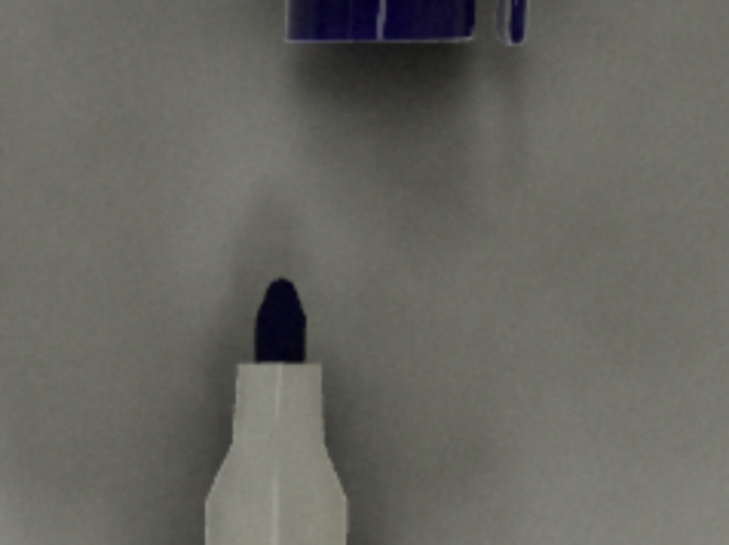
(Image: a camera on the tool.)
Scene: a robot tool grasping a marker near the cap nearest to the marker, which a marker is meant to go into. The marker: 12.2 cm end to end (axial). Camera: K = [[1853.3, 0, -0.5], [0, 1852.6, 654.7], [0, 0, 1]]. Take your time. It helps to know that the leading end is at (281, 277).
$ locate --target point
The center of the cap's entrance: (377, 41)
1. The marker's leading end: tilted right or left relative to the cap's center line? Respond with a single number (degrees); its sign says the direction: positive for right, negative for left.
-1

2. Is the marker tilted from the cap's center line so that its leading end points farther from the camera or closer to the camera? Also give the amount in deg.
10 degrees farther

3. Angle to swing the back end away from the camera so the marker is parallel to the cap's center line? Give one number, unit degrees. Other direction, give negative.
10

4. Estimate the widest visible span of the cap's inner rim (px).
159

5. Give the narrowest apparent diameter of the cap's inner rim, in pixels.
1

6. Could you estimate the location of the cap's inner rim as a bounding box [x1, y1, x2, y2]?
[298, 40, 458, 42]

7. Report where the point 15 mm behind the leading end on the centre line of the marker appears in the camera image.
(277, 449)

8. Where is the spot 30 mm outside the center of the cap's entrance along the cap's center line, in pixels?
(360, 393)

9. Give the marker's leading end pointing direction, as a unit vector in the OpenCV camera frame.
[0.00, -0.99, -0.15]

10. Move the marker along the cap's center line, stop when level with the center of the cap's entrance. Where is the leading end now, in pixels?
(290, 42)

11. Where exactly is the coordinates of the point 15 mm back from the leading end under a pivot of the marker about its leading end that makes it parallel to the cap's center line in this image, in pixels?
(275, 445)
